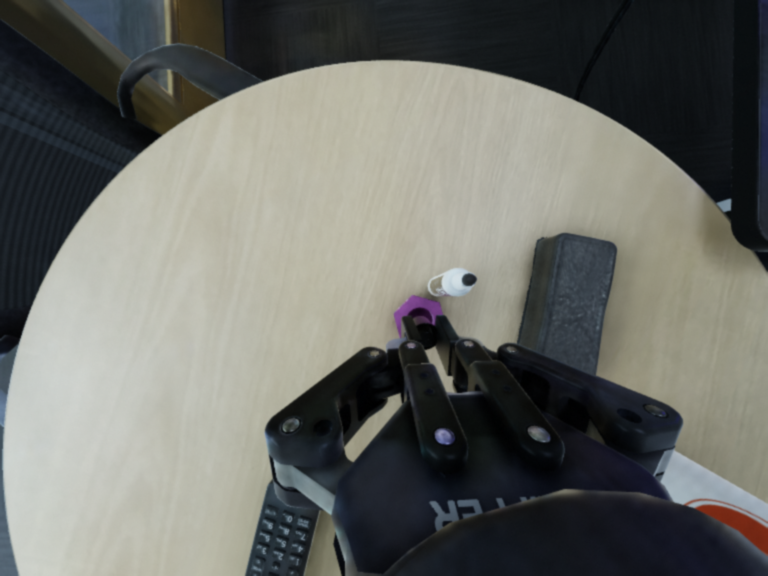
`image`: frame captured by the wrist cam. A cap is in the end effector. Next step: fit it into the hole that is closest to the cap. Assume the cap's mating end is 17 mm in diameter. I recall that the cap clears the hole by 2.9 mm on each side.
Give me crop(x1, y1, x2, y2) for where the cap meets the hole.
crop(380, 270, 480, 370)
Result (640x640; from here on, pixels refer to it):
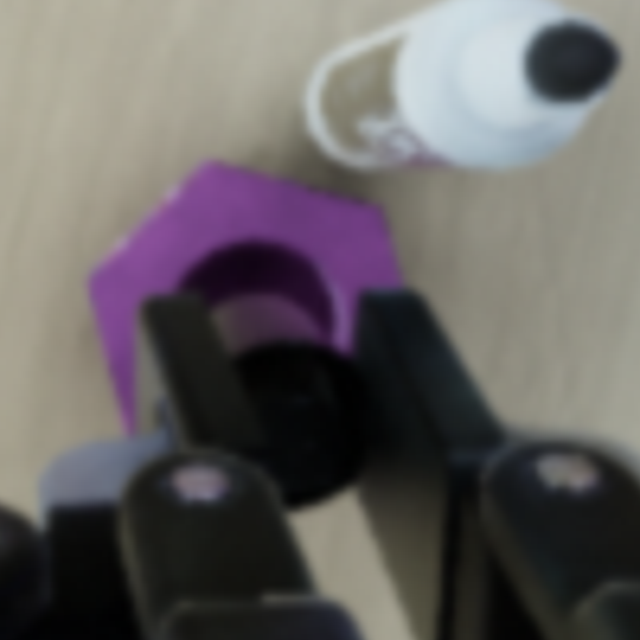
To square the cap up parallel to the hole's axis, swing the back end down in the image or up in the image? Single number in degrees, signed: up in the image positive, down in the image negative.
11.1
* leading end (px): (255, 356)
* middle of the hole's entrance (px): (256, 330)
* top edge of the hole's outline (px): (256, 239)
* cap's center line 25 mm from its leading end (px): (292, 436)
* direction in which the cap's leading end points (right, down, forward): [-0.01, -0.17, 0.99]
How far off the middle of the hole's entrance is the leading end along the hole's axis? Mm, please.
Unclear from nearly end-on: roughly 6 to 28 mm. A side view would settle it.
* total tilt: 12.0°
